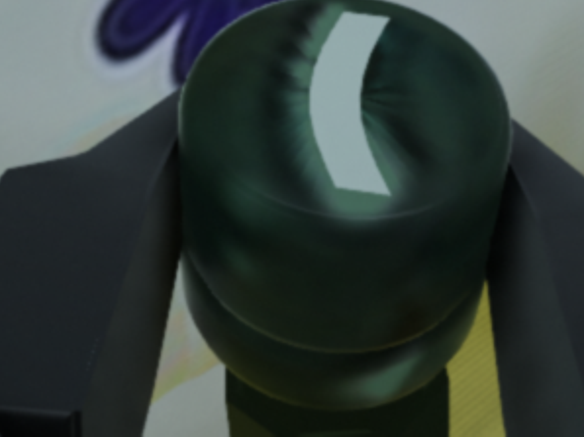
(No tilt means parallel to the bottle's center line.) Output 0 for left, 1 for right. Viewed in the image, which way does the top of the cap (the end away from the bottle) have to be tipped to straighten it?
0
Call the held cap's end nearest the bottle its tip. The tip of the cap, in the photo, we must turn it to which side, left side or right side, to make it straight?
right
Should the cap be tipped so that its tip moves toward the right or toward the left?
Its tip should move toward the right.
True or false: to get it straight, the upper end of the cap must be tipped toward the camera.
False
